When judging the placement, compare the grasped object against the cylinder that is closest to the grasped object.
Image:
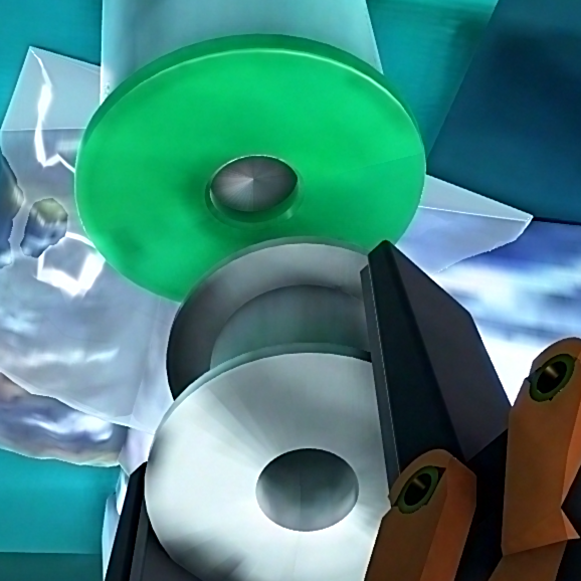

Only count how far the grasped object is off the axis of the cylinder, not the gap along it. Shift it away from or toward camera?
Toward

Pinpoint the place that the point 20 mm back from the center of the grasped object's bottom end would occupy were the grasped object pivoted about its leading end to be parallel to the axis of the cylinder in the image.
(318, 445)

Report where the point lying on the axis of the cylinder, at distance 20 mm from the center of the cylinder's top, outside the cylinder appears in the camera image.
(266, 269)

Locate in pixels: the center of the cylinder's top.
(255, 193)

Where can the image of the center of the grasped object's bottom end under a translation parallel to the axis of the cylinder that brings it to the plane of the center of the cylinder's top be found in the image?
(288, 263)

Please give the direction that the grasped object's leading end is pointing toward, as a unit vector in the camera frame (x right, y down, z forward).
[-0.08, -0.45, 0.89]

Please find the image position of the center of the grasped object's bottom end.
(304, 358)

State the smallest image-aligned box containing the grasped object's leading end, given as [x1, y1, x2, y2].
[167, 237, 438, 467]

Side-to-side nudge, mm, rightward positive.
-4.3 mm

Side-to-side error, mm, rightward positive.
4.3 mm

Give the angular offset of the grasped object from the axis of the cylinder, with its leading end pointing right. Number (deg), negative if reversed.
4

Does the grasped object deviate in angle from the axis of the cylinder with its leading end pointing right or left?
right

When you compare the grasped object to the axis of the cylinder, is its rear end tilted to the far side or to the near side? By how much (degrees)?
19° to the near side

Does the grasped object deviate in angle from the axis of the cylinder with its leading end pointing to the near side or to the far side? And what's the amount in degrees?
19° to the far side
